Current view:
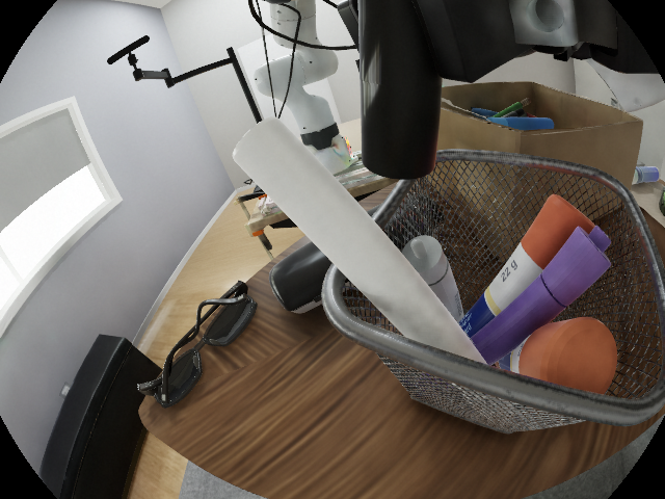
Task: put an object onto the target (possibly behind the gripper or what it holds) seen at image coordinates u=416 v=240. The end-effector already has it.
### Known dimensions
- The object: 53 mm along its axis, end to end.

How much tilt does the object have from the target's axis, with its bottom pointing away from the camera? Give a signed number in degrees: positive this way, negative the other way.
+6

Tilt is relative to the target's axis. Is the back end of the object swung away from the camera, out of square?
No

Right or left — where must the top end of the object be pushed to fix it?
It must be pushed to the left.

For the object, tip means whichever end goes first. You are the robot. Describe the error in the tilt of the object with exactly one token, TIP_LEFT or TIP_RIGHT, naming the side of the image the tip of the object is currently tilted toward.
TIP_LEFT

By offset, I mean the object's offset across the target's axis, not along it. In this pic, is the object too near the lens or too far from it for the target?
Too near

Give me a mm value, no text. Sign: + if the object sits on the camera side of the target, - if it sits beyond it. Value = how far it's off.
1.3
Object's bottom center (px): (398, 160)
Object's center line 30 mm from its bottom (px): (400, 38)
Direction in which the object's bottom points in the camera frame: [0.10, 0.67, 0.74]
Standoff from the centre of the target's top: 28.1 mm
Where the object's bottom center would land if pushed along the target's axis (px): (411, 244)
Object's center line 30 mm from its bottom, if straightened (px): (369, 41)
